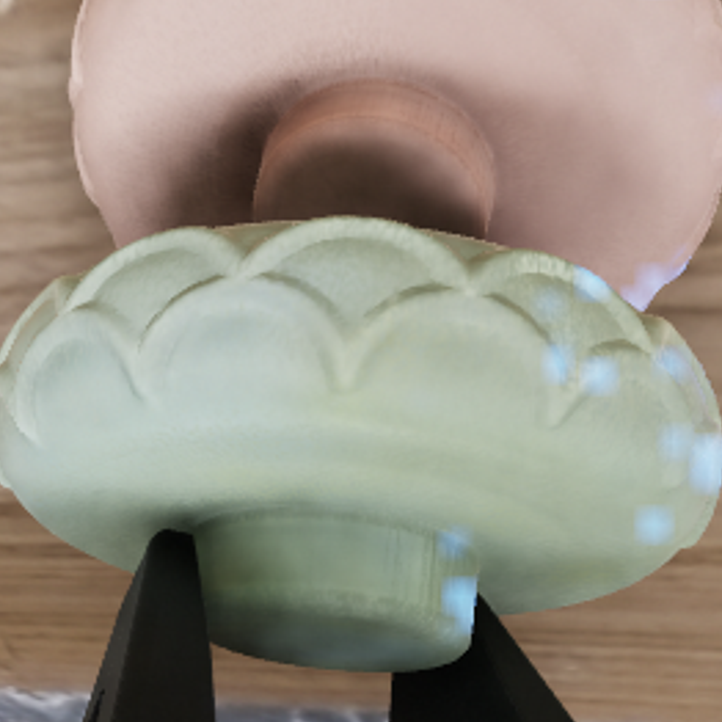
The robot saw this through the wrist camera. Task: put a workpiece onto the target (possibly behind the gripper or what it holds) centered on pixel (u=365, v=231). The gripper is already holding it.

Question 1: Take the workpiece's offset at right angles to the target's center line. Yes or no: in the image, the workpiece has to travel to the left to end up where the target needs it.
Yes
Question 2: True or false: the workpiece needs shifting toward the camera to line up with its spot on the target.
True
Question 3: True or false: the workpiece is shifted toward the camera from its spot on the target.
False
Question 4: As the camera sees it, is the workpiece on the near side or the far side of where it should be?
the far side
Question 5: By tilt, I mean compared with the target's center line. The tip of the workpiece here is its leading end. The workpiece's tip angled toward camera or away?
toward
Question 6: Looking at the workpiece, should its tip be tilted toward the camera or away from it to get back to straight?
away
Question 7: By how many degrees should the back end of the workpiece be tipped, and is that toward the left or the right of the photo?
7°, toward the left.
